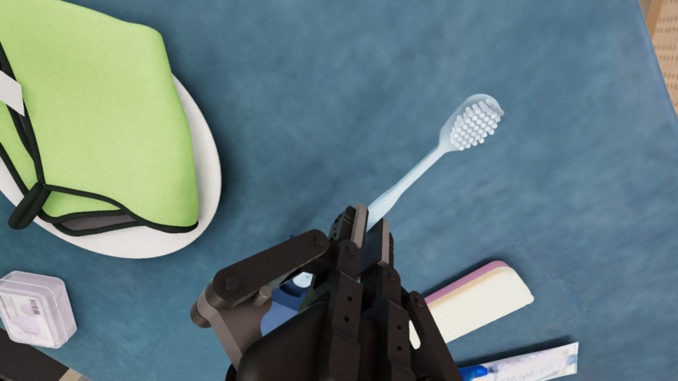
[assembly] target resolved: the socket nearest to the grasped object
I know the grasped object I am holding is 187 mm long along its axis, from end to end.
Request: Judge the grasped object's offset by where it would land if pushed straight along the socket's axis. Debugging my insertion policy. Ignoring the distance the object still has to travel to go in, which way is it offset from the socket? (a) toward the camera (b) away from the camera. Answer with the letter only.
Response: b

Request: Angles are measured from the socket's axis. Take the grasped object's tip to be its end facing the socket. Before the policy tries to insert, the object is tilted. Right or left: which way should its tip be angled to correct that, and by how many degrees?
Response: Right, 14 degrees

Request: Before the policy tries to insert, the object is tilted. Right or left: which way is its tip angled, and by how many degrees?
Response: Left, 14 degrees

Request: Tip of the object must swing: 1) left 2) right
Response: 2

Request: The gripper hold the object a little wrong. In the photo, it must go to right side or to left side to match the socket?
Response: Left side

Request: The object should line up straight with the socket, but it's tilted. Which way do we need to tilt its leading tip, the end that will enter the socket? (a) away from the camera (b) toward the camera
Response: b

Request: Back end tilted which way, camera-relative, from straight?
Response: Toward the camera.

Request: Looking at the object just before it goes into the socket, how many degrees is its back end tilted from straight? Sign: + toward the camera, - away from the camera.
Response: +10°
